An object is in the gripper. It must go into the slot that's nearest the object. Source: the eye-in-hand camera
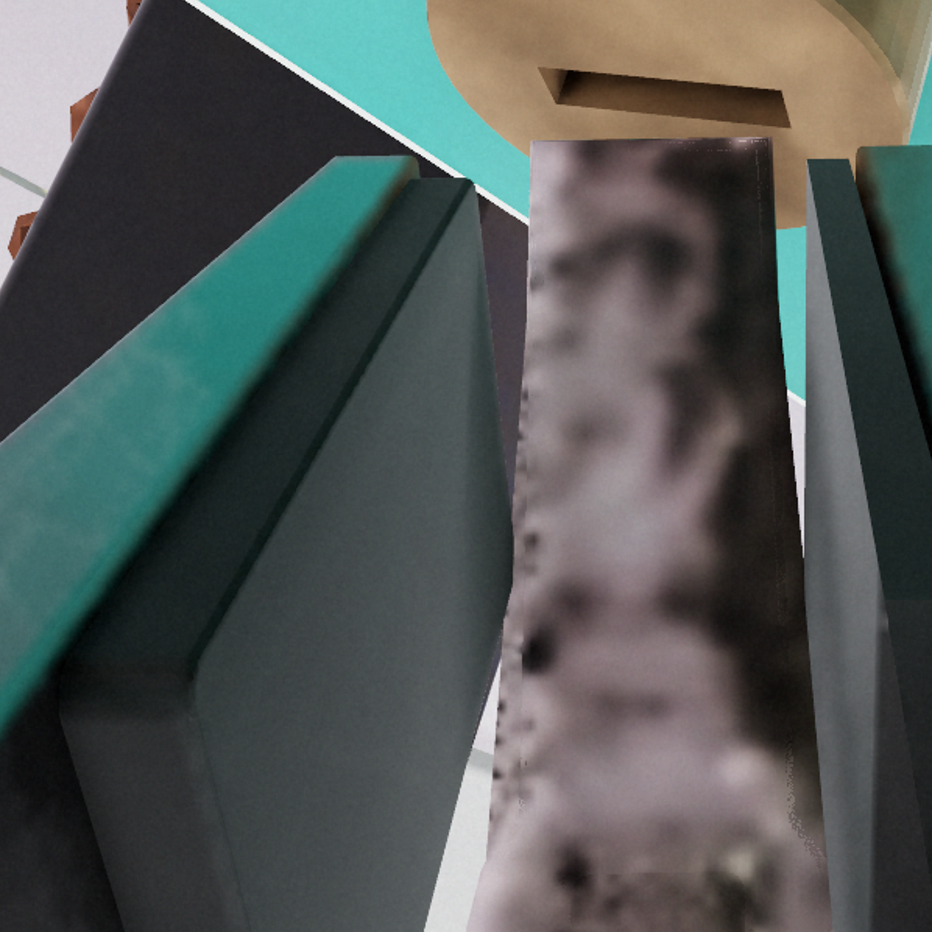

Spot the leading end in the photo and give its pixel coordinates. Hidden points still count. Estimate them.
(652, 147)

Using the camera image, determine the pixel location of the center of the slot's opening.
(663, 97)

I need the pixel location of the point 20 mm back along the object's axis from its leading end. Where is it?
(654, 463)

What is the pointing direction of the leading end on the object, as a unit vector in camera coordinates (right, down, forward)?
[-0.02, -0.96, 0.27]

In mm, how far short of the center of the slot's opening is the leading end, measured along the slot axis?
4 mm

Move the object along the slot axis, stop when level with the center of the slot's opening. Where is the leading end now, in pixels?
(669, 96)

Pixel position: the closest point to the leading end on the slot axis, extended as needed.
(646, 148)

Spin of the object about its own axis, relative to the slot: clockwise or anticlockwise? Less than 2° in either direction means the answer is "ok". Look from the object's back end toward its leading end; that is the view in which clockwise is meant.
Clockwise

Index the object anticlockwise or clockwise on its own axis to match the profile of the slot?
Anticlockwise

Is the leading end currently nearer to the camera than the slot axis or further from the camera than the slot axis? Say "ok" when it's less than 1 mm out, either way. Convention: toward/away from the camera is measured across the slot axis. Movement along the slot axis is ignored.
ok

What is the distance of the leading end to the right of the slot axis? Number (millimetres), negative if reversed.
0

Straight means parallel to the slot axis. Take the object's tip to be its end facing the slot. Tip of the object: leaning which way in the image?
Left

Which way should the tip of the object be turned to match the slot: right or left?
Right
